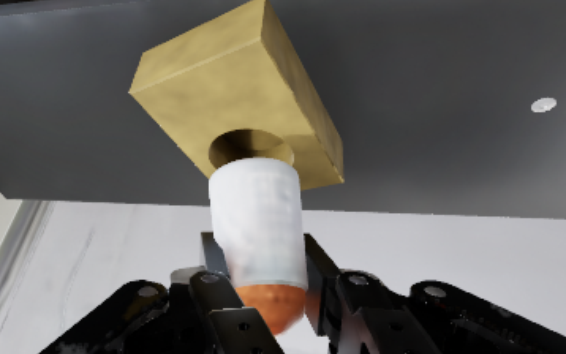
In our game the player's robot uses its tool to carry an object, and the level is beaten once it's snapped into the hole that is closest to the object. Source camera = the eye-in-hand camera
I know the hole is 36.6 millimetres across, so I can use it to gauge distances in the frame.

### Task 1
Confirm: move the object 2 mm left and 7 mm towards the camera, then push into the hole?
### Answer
Not yet. That move goes the wrong way. Swing the object's tail end 10° left and 8° towards the camera, pivoting on its leading end. Shift the object 2 mm left and 7 mm away from the camera. Then slide it straight in.
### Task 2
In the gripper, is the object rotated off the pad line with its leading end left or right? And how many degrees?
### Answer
0°
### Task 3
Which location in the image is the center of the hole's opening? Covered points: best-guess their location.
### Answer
[249, 157]
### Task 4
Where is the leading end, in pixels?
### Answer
[252, 177]
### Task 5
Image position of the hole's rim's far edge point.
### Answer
[247, 182]
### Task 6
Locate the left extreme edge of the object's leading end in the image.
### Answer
[209, 179]
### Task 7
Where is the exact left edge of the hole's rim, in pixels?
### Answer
[207, 153]
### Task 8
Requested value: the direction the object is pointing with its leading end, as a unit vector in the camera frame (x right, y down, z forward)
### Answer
[0.00, -0.89, 0.46]
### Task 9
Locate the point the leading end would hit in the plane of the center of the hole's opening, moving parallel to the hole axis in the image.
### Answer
[255, 148]
